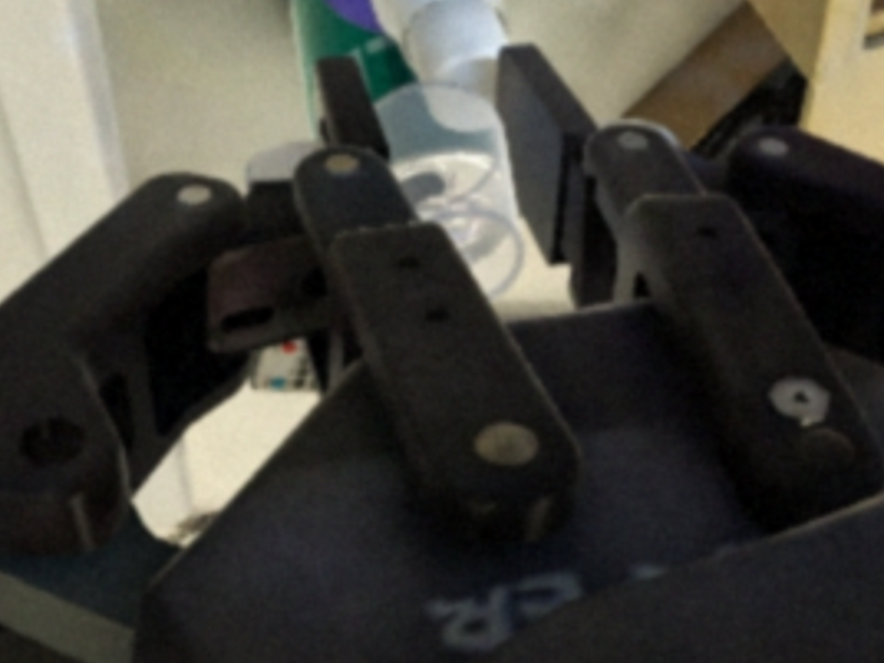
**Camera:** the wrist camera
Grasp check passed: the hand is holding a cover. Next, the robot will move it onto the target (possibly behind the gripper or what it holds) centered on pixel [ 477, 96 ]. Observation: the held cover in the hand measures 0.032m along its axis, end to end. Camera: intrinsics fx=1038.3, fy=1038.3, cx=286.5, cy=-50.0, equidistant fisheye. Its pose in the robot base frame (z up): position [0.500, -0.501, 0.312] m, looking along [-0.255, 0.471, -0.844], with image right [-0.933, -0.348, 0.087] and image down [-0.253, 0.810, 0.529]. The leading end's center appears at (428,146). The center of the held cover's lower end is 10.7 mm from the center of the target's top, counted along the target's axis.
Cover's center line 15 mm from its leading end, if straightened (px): (446,210)
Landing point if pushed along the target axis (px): (416,105)
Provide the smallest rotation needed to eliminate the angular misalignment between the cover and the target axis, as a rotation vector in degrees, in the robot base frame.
[-9, -6, 0]
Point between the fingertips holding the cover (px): (423,101)
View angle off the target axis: 43°
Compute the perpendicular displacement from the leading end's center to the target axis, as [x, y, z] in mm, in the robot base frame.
[-9.8, -4.8, 0.0]
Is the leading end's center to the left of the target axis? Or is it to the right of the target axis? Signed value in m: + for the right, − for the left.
-0.0106
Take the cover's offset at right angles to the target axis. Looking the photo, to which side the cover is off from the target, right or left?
Left
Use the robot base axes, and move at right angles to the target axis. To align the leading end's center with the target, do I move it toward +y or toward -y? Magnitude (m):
0.0048 m -y
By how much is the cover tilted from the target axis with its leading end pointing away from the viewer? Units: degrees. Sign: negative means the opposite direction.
11
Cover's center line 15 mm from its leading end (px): (442,198)
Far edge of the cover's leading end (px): (447,204)
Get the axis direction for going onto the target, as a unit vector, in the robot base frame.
[0.00, 0.00, -1.00]
